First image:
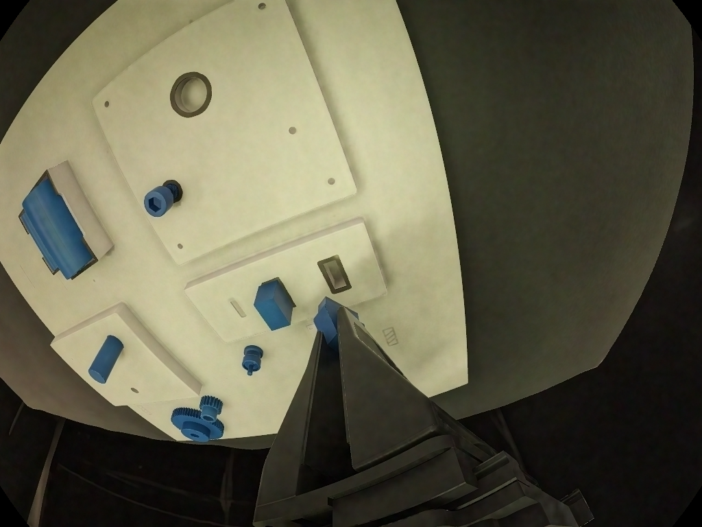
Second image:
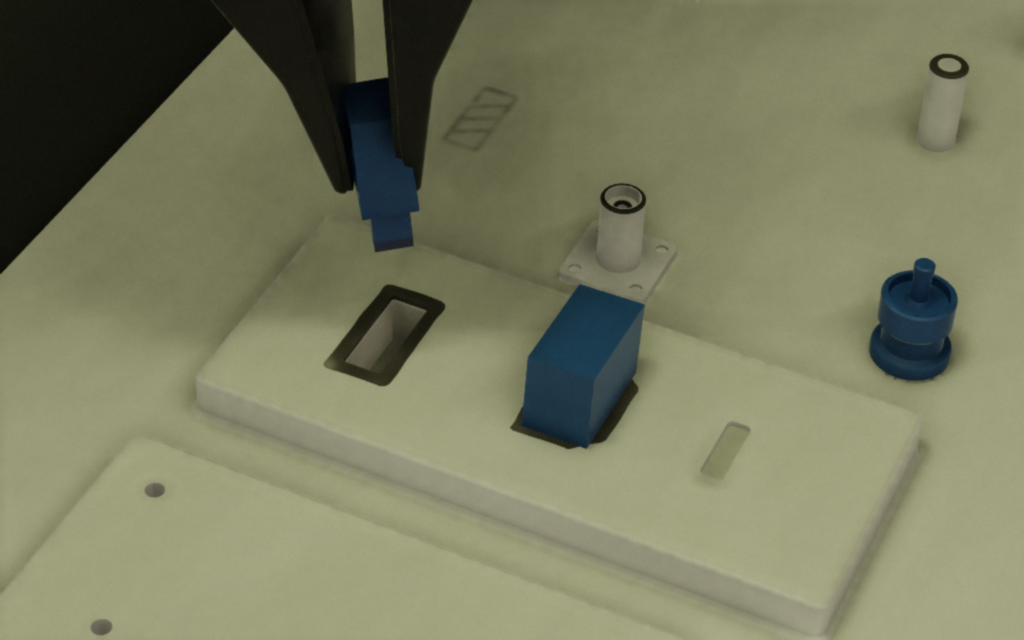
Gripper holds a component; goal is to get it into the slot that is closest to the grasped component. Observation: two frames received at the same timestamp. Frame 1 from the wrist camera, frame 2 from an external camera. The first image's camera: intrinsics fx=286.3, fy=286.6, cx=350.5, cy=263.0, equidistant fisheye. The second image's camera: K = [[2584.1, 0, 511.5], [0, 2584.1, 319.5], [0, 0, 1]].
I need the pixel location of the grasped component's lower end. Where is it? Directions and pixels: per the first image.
(338, 309)
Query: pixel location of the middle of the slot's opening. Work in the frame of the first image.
(335, 275)
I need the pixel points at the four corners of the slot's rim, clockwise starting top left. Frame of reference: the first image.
(322, 264), (335, 259), (347, 286), (334, 290)
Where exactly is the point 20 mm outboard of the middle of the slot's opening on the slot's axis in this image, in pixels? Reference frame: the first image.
(337, 298)
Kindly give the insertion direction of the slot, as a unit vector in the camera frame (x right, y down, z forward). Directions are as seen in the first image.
[-0.10, -0.53, 0.84]
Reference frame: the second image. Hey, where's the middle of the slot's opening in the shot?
(386, 333)
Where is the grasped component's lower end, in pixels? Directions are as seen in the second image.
(386, 210)
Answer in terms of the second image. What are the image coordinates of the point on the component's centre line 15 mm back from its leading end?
(378, 147)
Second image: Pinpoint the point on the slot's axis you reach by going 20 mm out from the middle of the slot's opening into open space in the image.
(386, 248)
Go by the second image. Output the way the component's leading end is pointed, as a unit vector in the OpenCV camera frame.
[0.05, 0.66, 0.75]
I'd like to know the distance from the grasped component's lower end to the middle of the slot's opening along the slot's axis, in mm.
28.9 mm
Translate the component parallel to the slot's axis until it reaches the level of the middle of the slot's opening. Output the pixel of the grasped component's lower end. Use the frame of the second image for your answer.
(386, 335)
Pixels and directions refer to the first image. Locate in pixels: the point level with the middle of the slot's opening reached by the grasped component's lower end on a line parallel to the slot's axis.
(334, 275)
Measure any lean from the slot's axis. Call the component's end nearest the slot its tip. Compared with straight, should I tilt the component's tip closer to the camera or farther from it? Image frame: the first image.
Closer to the camera.
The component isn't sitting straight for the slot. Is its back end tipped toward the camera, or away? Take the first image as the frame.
Toward
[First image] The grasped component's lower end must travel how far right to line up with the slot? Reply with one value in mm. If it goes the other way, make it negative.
0.2
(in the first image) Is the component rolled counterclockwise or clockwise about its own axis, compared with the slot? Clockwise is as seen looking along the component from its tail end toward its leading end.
counterclockwise
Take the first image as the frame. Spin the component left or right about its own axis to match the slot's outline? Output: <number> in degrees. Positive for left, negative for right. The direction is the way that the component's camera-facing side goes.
-36
